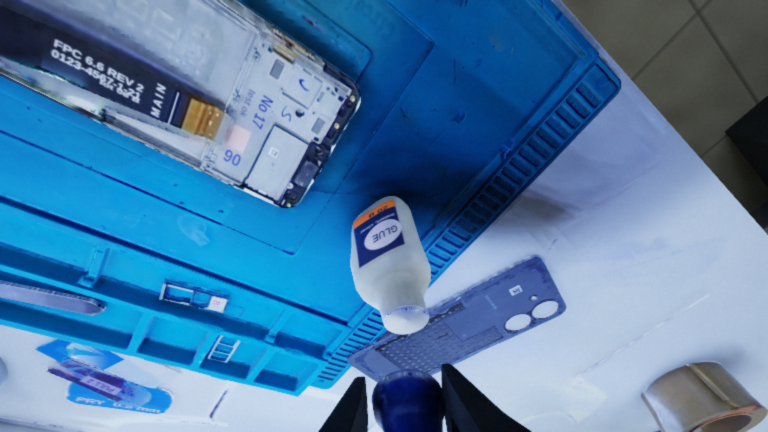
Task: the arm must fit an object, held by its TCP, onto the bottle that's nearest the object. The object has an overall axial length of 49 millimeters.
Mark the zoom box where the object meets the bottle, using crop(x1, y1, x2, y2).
crop(280, 242, 470, 432)
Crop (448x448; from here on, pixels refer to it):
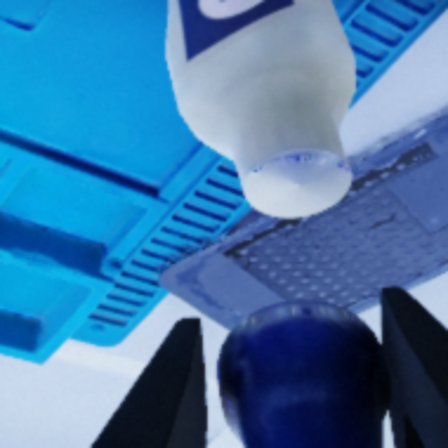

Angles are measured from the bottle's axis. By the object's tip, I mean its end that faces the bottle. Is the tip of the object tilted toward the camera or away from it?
away

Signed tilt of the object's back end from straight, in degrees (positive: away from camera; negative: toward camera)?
-18°

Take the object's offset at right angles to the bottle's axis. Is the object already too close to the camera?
No

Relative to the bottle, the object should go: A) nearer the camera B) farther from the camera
A

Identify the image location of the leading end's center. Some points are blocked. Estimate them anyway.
(299, 362)

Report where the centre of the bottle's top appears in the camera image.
(297, 185)

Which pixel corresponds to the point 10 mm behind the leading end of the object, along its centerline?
(310, 427)

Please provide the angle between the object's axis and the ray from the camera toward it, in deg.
45 degrees

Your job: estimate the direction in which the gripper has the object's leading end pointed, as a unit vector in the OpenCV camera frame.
[-0.06, -0.25, 0.97]

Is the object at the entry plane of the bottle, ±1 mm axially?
No

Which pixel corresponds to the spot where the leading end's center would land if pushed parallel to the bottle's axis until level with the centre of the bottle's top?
(275, 209)

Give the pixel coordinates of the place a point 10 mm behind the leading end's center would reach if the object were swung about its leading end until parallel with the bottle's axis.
(312, 443)

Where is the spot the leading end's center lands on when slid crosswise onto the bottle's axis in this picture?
(327, 338)

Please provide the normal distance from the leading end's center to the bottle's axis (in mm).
6.4 mm
